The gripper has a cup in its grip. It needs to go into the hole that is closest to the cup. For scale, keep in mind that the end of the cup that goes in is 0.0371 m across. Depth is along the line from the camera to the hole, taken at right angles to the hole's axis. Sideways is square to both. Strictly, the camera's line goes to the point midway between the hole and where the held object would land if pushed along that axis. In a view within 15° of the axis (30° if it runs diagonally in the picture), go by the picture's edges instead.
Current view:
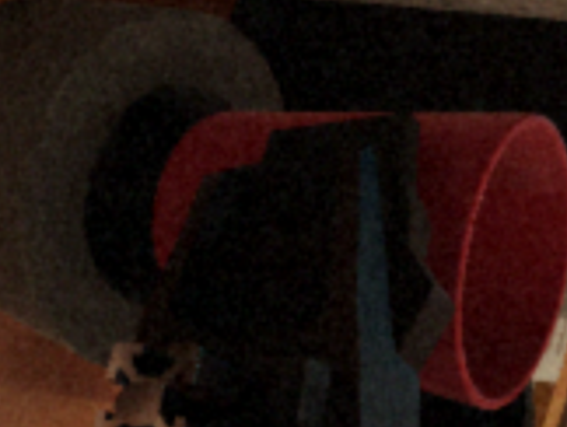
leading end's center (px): (220, 210)
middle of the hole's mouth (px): (174, 195)
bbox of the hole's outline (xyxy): [84, 82, 250, 305]
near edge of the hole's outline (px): (91, 169)
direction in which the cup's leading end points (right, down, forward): [-0.82, -0.02, 0.58]
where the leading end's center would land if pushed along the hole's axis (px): (167, 194)
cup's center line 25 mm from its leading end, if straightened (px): (340, 244)
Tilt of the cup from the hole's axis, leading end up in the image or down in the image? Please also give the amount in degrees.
4° down
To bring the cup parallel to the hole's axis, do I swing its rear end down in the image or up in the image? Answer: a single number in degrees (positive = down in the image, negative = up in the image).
4
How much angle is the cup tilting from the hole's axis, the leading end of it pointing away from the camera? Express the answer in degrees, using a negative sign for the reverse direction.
-1
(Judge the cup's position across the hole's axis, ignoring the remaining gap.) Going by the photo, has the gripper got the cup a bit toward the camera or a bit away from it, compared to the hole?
A bit toward the camera, 1.9 mm.
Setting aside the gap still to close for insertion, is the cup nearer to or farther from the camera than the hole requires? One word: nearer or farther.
nearer
